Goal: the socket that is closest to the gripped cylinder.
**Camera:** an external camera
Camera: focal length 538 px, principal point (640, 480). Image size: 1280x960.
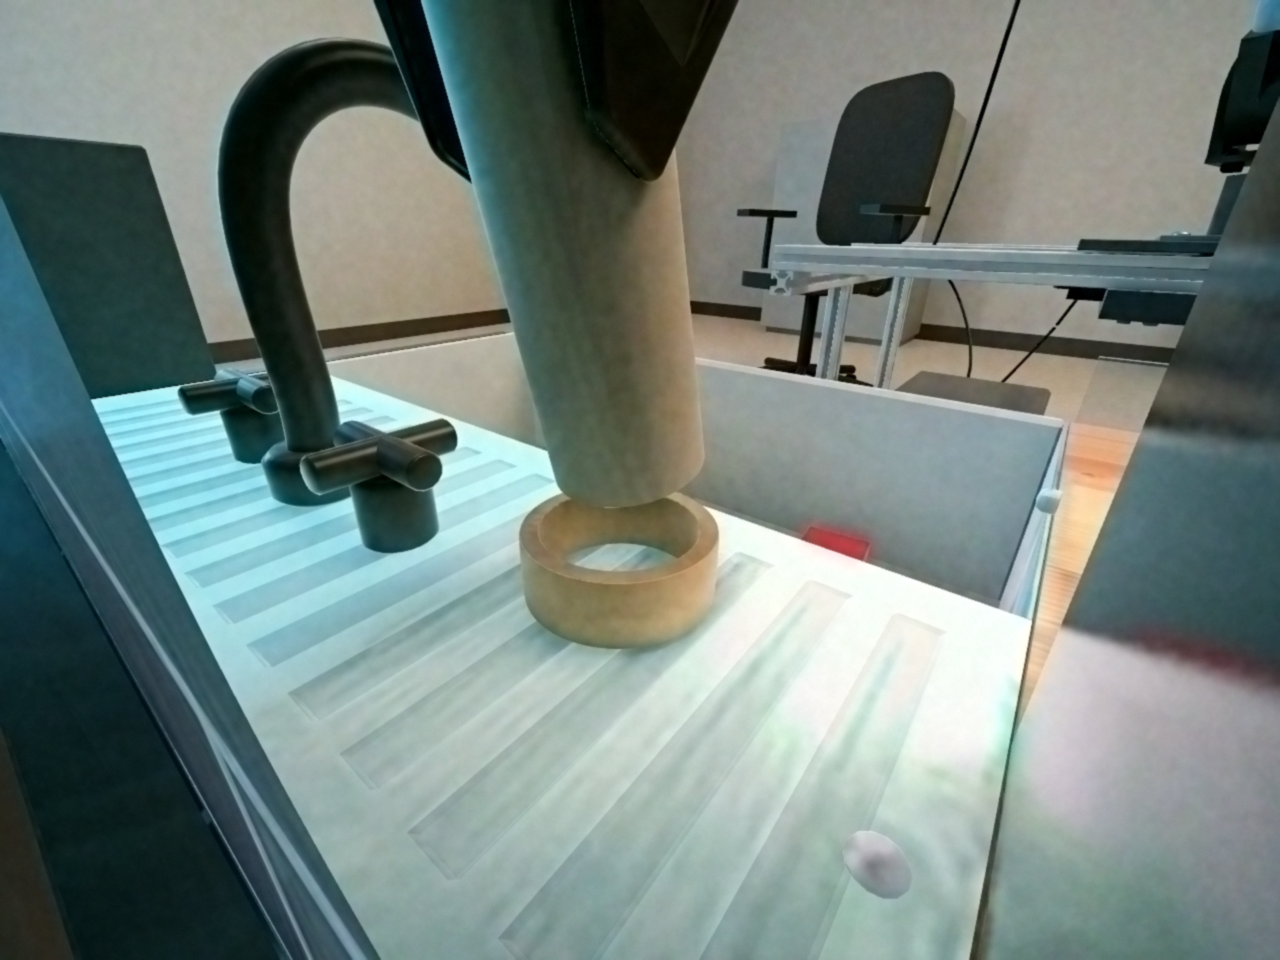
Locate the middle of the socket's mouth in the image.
(619, 524)
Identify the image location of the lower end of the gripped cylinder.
(629, 463)
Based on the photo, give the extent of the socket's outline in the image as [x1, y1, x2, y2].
[538, 490, 699, 569]
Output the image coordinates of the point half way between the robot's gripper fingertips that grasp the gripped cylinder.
(540, 164)
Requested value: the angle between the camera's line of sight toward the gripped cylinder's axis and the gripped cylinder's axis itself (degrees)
59°
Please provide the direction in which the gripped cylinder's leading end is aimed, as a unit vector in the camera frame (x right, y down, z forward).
[0.15, 0.83, 0.54]
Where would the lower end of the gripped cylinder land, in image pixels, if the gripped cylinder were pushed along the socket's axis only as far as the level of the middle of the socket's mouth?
(629, 525)
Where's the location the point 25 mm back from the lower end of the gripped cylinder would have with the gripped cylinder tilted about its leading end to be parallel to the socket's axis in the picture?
(630, 331)
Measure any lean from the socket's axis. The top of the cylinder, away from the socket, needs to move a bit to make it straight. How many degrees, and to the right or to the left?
9° to the right
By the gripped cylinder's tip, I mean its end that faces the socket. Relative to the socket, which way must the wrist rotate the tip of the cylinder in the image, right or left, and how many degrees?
Left, 9 degrees
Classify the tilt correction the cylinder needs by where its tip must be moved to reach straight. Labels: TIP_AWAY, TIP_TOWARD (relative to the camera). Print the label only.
TIP_TOWARD
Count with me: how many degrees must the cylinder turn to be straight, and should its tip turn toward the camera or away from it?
8 degrees, toward the camera.
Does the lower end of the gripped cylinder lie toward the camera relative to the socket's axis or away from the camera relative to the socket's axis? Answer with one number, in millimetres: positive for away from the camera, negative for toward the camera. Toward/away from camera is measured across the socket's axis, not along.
0
